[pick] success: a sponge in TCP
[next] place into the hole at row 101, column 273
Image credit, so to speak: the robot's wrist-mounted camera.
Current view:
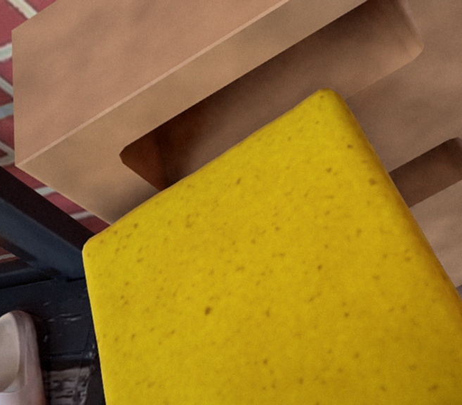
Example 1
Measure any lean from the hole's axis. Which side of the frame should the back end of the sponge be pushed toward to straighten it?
Left
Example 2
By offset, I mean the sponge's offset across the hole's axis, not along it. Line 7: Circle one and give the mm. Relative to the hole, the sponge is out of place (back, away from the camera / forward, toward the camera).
Back, away from the camera, 15.5 mm
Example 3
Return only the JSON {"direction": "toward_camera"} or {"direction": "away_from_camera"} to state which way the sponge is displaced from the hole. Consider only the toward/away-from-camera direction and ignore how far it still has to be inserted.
{"direction": "away_from_camera"}
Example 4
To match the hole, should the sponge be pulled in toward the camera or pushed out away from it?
Pulled in
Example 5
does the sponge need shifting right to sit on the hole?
yes
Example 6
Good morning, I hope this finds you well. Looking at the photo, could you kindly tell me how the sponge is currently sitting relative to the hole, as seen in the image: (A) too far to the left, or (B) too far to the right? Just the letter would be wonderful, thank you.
A
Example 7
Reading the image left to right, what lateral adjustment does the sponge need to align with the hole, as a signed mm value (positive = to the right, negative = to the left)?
+17.9 mm
